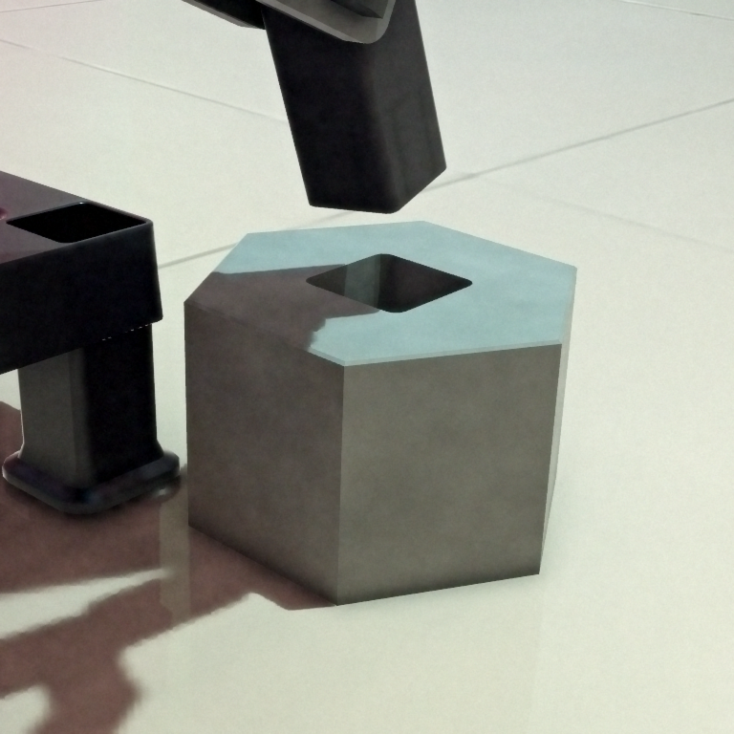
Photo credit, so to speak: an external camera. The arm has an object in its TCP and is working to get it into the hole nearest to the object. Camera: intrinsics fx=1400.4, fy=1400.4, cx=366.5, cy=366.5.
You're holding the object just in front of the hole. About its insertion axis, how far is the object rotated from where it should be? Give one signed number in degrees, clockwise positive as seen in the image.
-8°

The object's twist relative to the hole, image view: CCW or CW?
CCW

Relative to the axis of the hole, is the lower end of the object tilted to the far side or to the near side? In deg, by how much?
8° to the far side

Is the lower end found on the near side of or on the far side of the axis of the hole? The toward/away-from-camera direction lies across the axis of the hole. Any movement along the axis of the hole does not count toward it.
Near side

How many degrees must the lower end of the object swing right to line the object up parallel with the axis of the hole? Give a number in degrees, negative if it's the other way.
-13

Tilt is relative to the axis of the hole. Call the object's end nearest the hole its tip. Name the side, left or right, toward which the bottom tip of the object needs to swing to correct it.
left
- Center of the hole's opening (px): [389, 281]
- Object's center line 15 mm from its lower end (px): [362, 115]
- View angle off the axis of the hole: 69°
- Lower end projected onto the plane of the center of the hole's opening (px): [374, 287]
